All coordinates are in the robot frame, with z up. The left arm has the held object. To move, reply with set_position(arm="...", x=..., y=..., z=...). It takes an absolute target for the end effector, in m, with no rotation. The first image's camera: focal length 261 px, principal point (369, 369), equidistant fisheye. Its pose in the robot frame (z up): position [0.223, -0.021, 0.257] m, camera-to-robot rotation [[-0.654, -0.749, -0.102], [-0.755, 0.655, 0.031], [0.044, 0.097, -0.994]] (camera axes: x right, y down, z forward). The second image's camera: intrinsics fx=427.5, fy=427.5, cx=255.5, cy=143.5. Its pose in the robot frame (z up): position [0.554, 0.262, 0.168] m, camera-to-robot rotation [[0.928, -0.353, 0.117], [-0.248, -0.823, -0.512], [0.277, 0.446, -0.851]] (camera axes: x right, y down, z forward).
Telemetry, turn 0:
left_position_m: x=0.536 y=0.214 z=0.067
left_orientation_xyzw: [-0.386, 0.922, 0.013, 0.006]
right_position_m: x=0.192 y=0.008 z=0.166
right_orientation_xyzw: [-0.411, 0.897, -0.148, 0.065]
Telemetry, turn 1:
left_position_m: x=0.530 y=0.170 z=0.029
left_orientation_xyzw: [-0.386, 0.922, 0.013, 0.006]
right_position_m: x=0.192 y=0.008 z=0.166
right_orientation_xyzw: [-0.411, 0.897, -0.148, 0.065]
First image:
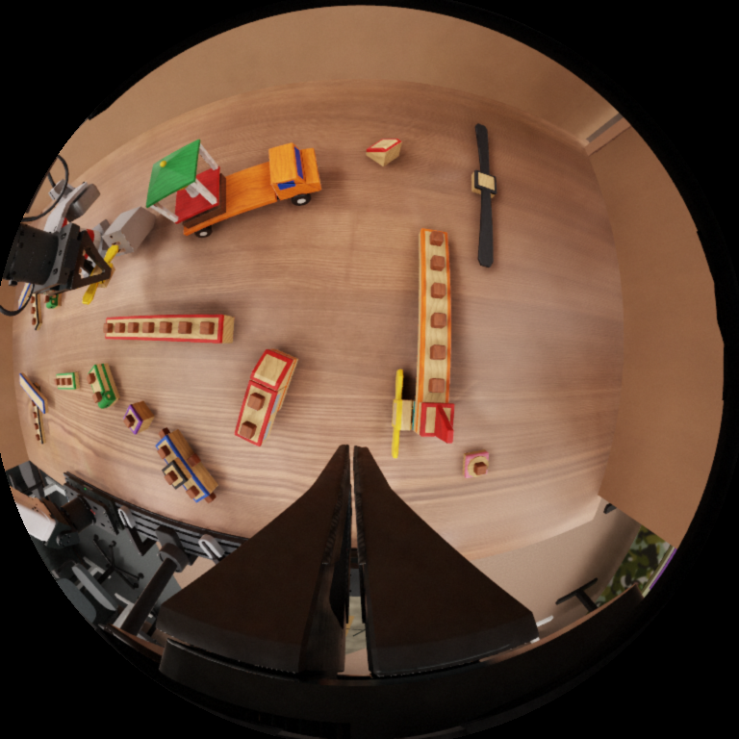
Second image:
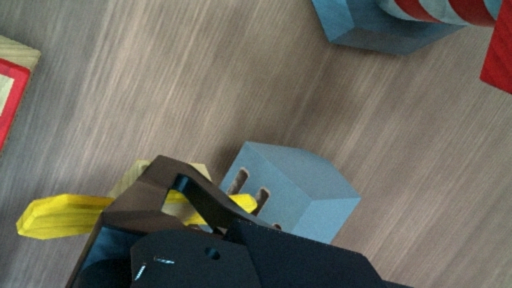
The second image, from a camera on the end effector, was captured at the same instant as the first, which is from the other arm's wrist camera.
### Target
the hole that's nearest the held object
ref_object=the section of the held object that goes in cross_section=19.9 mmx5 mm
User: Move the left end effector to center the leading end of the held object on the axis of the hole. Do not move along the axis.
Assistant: set_position(arm="left", x=0.531, y=0.170, z=0.030)

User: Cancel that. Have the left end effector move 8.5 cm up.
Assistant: set_position(arm="left", x=0.530, y=0.170, z=0.114)
